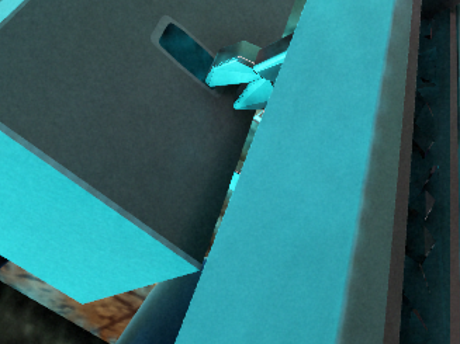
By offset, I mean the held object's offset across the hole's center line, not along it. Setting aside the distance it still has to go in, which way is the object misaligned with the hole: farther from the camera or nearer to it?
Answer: Farther
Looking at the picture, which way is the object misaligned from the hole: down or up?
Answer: Down
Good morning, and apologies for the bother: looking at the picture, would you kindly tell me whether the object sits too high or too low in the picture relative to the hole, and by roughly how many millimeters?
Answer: Too low, by 9 mm
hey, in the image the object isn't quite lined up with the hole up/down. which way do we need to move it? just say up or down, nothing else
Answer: up
